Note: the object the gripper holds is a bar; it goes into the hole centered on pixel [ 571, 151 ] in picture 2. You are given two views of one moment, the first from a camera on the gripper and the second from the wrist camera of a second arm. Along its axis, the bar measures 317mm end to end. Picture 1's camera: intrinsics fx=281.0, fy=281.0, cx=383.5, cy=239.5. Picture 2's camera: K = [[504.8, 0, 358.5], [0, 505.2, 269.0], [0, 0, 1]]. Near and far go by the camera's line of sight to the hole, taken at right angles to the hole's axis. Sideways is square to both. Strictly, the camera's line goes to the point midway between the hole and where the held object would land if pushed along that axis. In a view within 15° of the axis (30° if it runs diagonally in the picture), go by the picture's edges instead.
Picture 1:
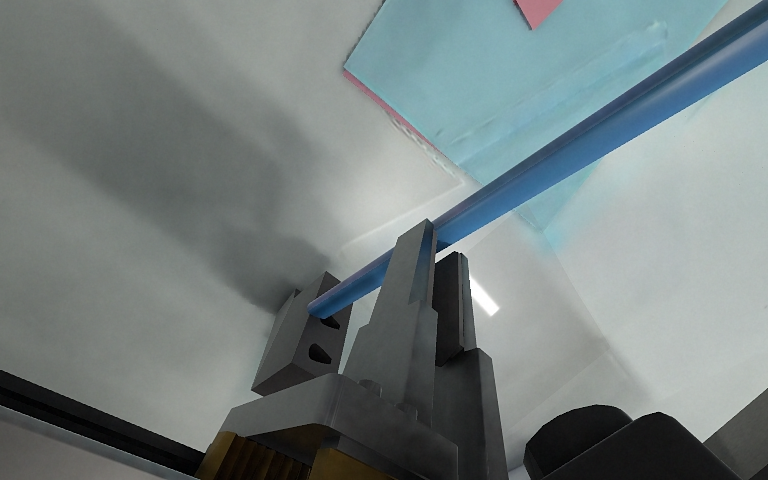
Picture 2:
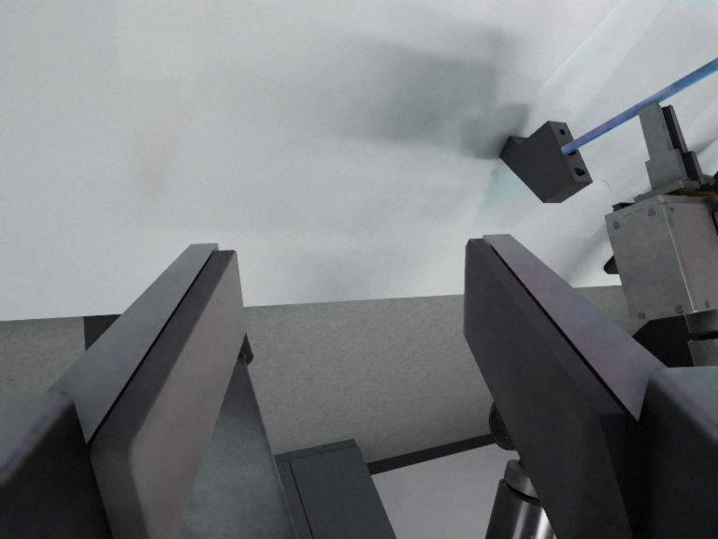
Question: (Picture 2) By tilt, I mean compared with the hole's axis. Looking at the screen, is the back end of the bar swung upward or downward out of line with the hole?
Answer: downward
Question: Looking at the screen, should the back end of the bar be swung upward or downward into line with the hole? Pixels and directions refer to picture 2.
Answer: upward
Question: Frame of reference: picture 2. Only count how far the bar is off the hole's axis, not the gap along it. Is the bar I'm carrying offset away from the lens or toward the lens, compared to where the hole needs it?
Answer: It's offset toward the lens.
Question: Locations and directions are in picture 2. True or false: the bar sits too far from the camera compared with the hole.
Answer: False
